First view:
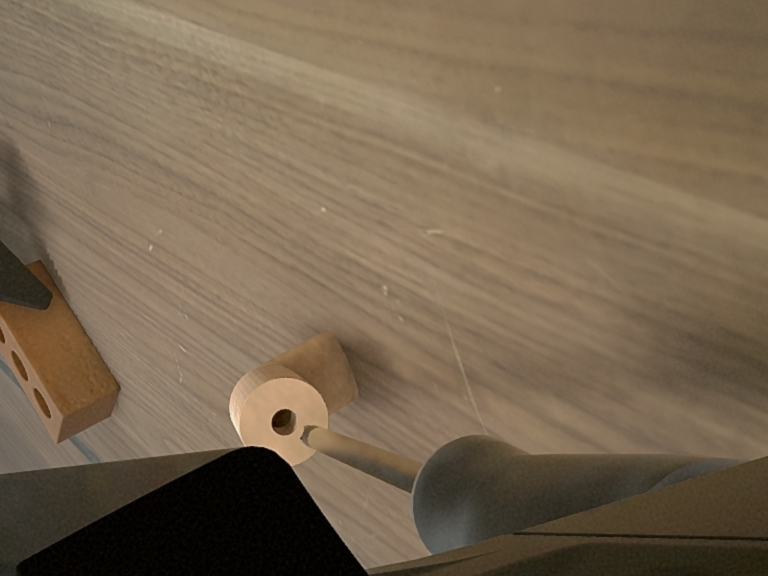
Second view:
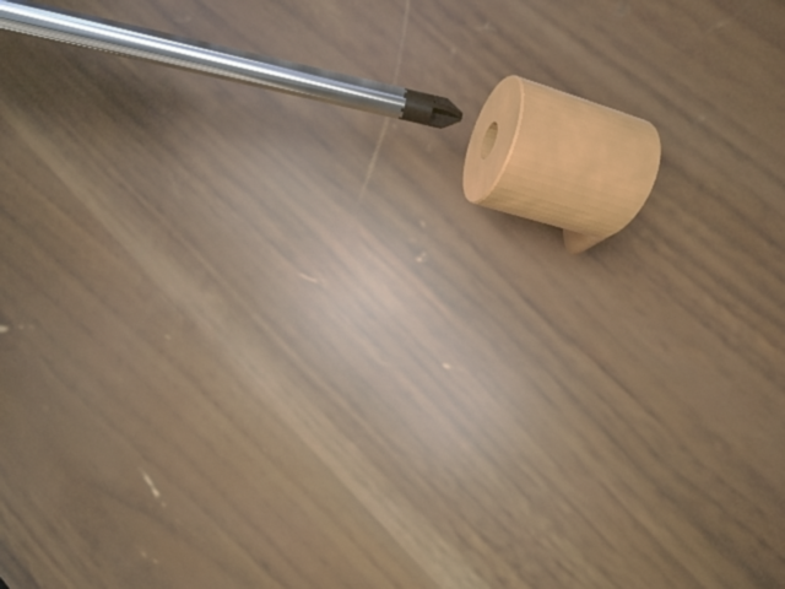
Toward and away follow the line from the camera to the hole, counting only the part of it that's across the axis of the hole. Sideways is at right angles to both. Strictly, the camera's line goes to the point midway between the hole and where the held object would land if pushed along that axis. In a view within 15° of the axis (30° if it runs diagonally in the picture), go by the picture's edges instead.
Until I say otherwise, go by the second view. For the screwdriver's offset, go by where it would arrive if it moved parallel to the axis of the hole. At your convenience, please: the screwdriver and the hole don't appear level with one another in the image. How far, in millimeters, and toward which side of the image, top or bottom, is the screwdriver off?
Toward the top, 2.9 mm

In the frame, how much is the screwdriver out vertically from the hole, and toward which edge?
2.9 mm, toward the top edge

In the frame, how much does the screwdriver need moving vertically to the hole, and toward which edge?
2.9 mm, toward the bottom edge

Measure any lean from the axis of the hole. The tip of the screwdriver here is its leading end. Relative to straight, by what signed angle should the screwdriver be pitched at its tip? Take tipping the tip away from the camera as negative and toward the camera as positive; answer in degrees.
-5°

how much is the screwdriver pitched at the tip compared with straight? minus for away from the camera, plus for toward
+5°

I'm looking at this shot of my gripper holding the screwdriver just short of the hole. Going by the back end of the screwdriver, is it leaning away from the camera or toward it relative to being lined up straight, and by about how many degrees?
Away from the camera, 5°

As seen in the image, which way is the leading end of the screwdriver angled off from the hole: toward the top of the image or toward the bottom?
top

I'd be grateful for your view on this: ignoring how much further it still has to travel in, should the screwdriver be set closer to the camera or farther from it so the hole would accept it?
closer

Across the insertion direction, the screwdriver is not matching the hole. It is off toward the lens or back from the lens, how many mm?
Back from the lens, 5.6 mm.

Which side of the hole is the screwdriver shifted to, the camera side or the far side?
The far side, 5.6 mm.
